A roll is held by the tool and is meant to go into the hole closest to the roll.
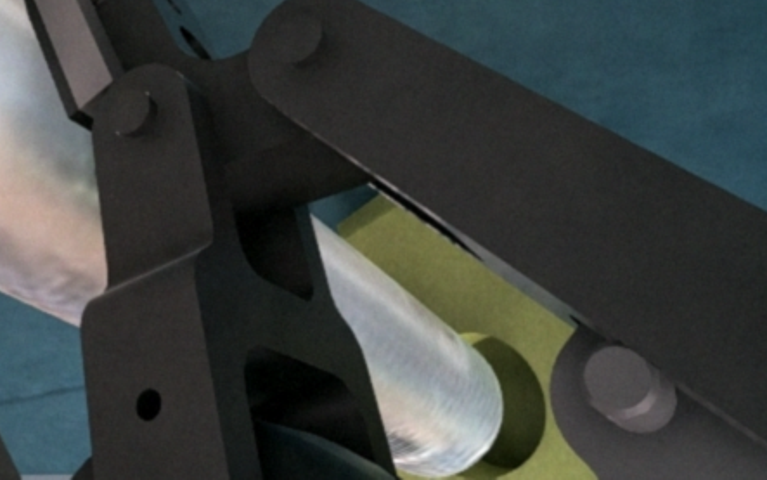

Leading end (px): (437, 407)
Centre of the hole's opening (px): (473, 405)
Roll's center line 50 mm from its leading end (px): (346, 352)
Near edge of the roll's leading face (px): (504, 399)
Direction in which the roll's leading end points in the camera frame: [0.57, 0.45, 0.69]
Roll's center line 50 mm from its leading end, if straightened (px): (345, 419)
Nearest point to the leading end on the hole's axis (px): (453, 408)
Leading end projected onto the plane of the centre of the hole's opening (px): (457, 405)

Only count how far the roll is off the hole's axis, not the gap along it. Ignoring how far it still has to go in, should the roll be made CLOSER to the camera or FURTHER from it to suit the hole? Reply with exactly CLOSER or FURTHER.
CLOSER

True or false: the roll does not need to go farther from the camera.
True

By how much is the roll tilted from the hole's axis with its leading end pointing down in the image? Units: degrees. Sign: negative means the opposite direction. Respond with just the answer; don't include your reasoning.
+16

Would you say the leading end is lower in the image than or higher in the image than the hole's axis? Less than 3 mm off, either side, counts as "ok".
ok
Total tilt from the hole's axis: 16 degrees
